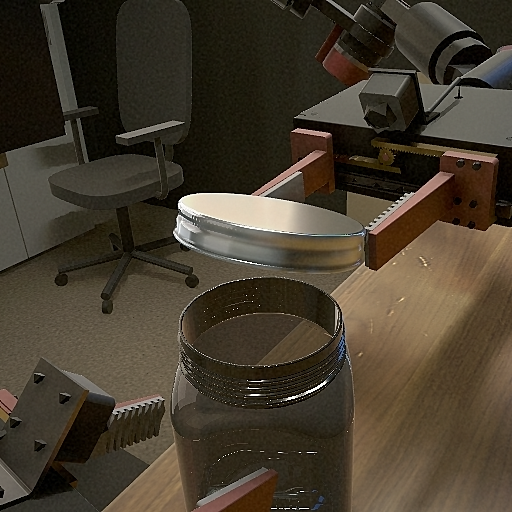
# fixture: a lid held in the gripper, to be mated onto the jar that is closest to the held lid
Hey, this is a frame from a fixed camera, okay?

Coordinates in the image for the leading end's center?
(266, 245)
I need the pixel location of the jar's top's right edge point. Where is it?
(342, 311)
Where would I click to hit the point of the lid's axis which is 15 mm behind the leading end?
(271, 212)
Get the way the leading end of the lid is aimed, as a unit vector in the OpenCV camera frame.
[-0.15, 0.96, 0.25]
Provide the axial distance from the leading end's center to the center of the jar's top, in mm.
33 mm
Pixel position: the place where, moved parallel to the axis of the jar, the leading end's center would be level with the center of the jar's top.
(270, 308)
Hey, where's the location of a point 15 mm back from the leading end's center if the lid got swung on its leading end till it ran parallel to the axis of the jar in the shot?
(265, 214)
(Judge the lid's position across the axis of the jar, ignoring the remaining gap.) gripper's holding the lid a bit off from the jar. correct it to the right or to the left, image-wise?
to the left
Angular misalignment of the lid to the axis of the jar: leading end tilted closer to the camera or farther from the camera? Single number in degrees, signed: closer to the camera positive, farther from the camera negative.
12
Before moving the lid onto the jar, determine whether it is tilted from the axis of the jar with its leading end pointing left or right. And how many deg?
left, 12 degrees
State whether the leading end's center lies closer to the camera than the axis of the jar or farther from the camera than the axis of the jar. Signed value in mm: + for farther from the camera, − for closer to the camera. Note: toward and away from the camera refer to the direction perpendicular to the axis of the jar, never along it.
6
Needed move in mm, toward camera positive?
6 mm
